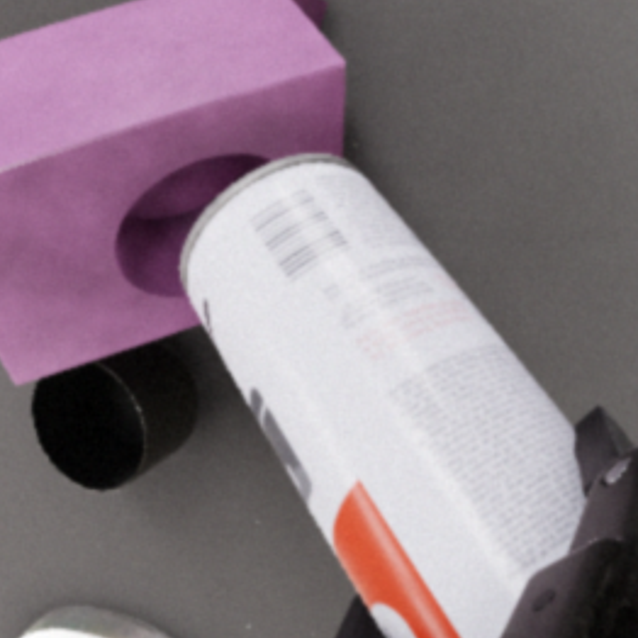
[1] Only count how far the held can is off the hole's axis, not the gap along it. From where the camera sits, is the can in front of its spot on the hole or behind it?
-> in front

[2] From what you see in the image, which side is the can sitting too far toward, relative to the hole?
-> The right

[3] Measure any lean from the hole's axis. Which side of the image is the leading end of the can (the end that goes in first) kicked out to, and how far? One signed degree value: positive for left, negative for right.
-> 5°

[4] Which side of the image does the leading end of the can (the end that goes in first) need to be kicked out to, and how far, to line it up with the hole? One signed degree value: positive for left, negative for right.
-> -5°
